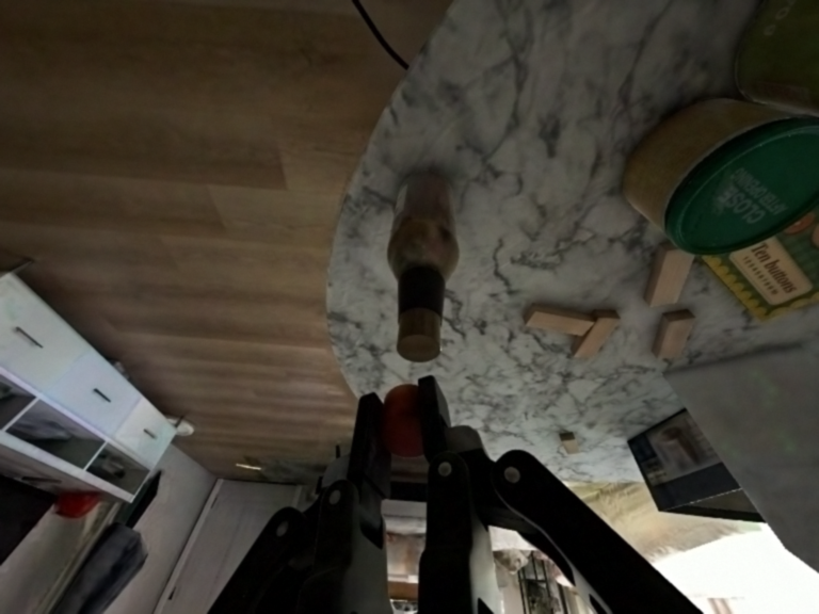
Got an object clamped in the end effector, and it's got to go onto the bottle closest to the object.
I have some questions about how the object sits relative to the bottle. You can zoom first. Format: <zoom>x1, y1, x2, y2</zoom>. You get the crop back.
<zoom>340, 340, 500, 500</zoom>
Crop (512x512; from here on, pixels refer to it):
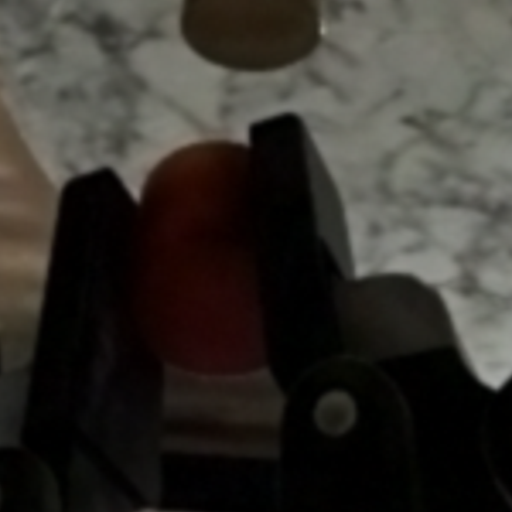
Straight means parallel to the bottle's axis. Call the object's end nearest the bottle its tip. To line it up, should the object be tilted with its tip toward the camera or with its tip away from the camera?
Tilt it 22° with its tip toward the camera.
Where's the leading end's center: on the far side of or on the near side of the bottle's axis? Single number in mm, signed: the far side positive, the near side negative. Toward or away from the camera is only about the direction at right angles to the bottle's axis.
20.7
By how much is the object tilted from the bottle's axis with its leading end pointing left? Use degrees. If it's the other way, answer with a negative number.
-1
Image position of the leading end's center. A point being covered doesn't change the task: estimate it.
(221, 210)
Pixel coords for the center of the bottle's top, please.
(251, 30)
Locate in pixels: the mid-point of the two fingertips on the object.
(203, 184)
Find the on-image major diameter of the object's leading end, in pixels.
166 px
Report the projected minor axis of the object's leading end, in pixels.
135 px
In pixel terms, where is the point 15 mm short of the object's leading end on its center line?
(214, 285)
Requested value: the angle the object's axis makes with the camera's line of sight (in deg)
40°
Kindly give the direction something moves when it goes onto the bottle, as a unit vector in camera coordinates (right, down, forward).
[0.06, -0.69, 0.72]
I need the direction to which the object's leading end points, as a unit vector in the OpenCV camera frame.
[0.06, -0.36, 0.93]
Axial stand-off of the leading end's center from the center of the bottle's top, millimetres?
17.8 mm
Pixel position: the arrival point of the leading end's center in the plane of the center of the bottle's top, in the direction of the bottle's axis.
(228, 108)
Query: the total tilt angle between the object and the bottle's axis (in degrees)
22°
